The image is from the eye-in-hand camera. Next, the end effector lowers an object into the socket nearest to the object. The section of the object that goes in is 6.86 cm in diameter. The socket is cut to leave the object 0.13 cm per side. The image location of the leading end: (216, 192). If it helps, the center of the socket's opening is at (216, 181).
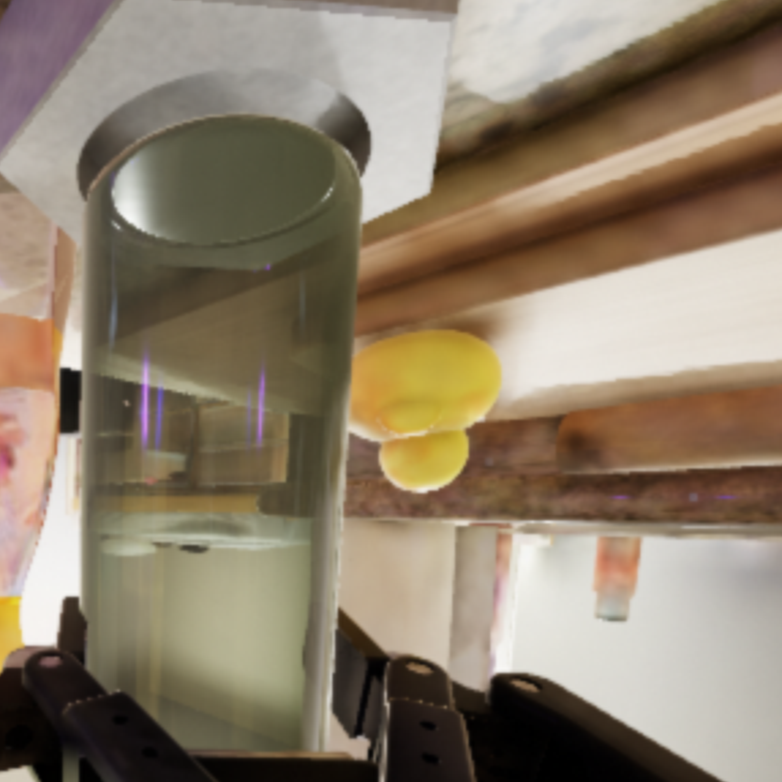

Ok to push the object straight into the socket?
Yes. It's lined up and straight, so slide it straight in.

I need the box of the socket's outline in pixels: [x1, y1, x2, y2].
[77, 68, 371, 248]

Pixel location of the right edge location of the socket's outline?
(365, 169)

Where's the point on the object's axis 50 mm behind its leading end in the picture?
(209, 394)

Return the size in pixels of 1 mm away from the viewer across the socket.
2.4

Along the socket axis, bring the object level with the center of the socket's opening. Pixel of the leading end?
(217, 181)
